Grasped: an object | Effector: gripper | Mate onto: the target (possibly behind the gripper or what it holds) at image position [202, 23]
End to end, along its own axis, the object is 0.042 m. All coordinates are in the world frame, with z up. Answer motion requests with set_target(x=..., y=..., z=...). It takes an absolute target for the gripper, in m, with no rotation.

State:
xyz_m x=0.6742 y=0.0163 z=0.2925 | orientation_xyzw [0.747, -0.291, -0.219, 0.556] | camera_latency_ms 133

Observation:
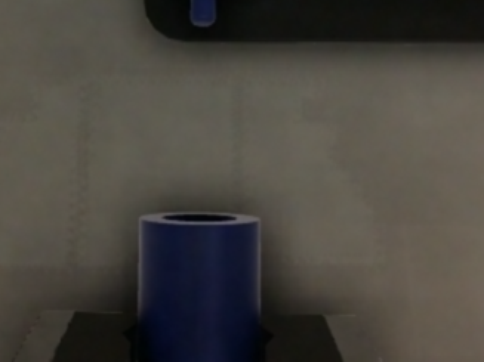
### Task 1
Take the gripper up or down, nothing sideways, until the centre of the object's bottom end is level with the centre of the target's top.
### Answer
set_target(x=0.6742, y=0.0163, z=0.2601)
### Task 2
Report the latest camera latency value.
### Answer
133 ms
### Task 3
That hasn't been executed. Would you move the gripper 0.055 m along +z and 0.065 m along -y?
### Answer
set_target(x=0.6742, y=-0.0487, z=0.3475)
